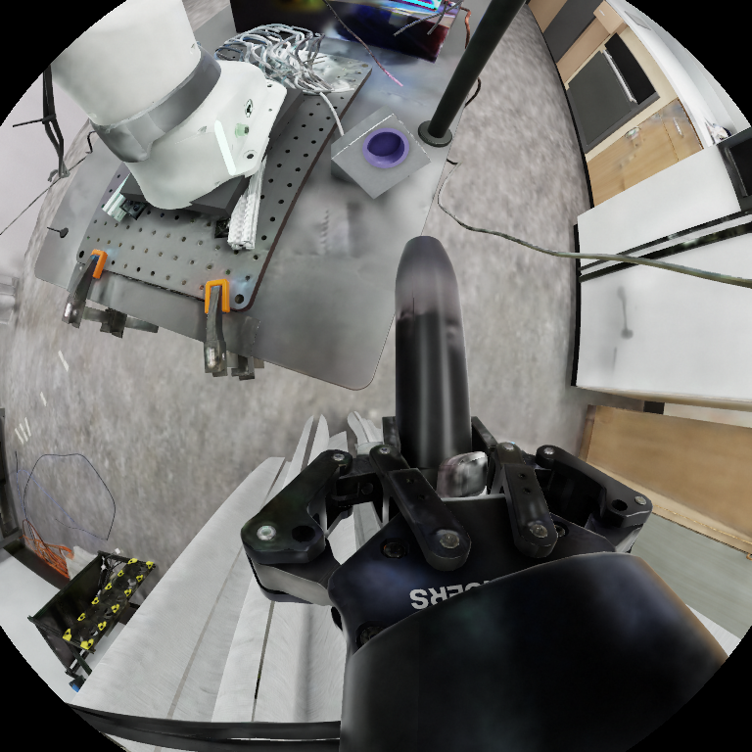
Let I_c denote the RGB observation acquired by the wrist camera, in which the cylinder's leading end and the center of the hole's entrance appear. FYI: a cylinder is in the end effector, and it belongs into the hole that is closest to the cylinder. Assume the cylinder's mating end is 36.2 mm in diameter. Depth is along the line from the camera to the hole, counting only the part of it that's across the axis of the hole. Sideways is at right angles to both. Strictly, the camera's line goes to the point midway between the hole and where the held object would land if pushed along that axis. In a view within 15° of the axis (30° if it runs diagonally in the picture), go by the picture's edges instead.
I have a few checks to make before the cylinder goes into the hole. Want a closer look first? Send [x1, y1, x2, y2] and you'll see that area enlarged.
[190, 40, 630, 480]
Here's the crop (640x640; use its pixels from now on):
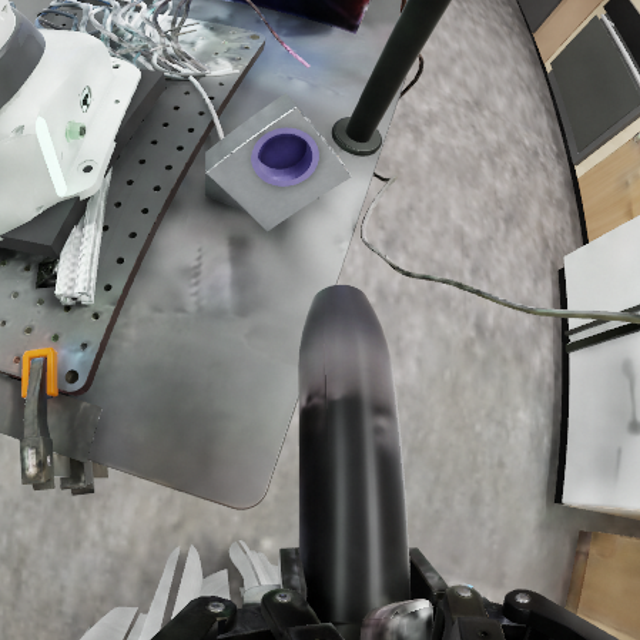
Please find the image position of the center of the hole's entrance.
(285, 157)
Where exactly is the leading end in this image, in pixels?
(339, 300)
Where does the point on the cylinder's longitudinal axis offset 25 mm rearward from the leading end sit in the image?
(343, 344)
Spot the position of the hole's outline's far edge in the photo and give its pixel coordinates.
(294, 179)
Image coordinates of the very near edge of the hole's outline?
(275, 135)
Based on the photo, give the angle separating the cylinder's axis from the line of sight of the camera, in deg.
50
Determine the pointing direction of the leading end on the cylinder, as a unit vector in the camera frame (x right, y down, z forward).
[0.02, -0.96, 0.29]
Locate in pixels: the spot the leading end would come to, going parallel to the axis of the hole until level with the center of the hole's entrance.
(291, 172)
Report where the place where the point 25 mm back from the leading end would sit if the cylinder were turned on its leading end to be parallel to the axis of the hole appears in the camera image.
(352, 337)
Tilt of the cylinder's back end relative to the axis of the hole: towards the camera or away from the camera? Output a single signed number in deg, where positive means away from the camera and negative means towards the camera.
8
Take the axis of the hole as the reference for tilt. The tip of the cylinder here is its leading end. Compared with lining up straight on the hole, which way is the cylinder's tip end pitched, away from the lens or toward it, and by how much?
Toward the lens, 8°
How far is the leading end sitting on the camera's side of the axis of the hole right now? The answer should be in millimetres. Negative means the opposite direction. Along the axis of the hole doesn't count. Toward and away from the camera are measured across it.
-12.7
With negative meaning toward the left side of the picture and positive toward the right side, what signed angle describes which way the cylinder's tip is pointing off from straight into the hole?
+10°
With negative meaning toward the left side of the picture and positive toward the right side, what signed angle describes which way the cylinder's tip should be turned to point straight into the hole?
-10°
